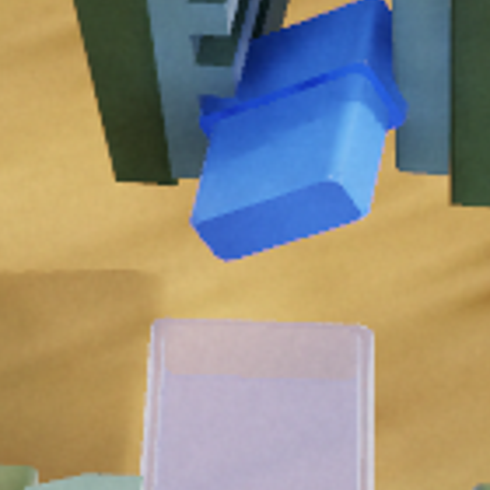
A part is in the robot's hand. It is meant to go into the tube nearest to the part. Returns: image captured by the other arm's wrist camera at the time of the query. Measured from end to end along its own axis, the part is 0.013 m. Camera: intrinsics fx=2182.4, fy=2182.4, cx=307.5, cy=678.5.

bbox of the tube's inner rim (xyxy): [162, 323, 362, 382]
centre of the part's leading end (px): [277, 221]
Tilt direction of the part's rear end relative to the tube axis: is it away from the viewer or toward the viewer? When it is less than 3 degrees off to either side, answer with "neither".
neither
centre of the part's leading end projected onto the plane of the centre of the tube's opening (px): [273, 352]
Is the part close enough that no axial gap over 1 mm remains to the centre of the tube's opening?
no
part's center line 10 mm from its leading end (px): [308, 87]
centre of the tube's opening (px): [261, 353]
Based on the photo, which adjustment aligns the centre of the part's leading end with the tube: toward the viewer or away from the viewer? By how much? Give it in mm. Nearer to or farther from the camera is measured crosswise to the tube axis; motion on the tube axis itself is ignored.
0 mm
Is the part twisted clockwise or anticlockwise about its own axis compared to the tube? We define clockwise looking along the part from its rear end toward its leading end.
clockwise
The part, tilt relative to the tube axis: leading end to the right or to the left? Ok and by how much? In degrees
left, 8 degrees
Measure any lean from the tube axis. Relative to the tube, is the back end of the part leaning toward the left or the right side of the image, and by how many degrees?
Toward the right side, 8 degrees
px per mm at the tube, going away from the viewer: 13.8
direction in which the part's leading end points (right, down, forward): [-0.16, 0.83, -0.54]
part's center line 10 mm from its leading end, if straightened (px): [281, 84]
